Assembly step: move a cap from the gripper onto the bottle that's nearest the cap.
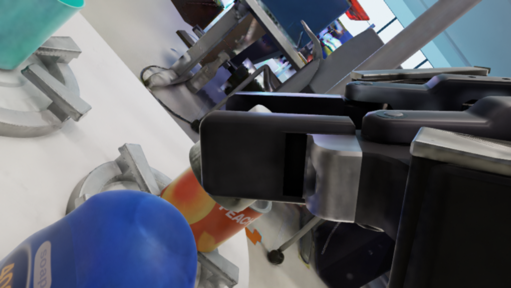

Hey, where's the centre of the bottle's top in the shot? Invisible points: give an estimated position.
(178, 231)

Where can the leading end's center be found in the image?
(218, 177)

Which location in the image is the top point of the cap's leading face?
(193, 145)

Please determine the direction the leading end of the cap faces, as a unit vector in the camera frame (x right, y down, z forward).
[-0.75, 0.59, 0.30]

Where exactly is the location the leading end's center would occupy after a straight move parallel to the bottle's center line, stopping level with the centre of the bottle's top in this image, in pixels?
(168, 217)
